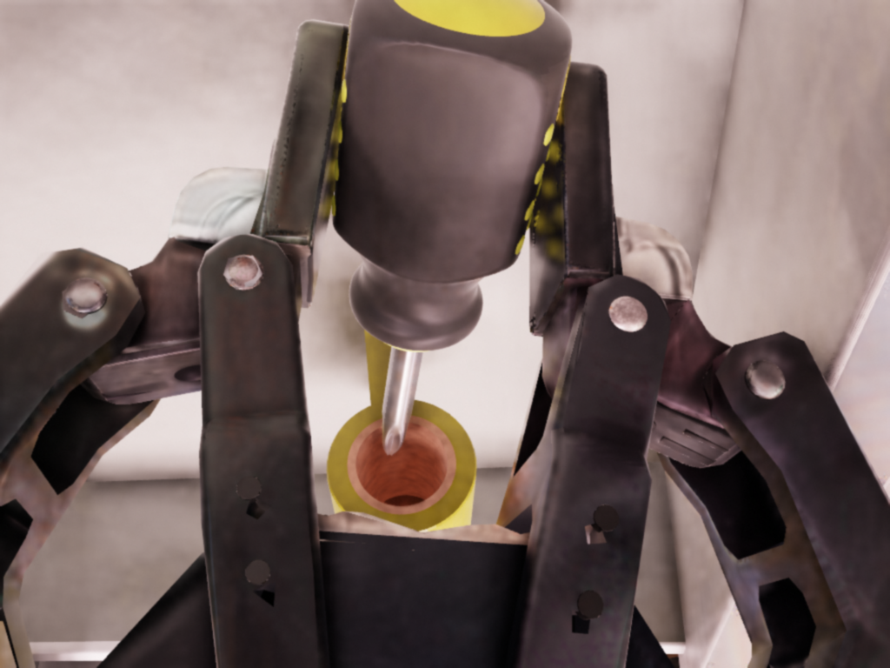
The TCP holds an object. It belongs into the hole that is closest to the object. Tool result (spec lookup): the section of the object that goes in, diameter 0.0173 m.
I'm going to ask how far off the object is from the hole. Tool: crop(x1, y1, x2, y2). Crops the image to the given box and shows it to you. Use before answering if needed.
crop(220, 240, 640, 660)
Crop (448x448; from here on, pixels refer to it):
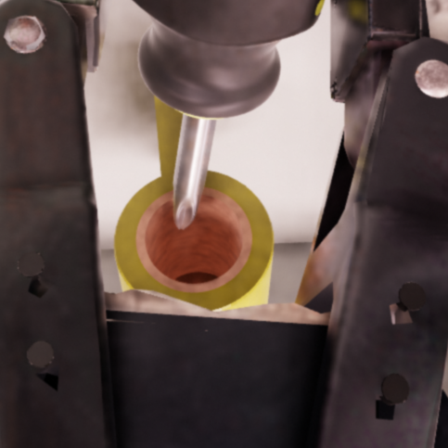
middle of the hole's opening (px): (194, 237)
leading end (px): (181, 227)
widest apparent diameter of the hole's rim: 98 px
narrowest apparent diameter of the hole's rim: 89 px
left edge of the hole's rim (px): (144, 241)
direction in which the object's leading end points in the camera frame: [-0.15, 0.72, 0.67]
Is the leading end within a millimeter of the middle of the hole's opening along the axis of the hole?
yes
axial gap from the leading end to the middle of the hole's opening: 0.5 mm
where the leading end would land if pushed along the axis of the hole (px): (181, 228)
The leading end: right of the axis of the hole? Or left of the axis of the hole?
left
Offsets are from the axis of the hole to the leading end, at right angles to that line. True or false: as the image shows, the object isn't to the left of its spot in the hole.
False
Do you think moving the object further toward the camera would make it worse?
No
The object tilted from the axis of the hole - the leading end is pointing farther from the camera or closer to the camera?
closer
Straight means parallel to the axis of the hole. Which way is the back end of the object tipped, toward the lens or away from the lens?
Away from the lens
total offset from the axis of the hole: 3.3 mm
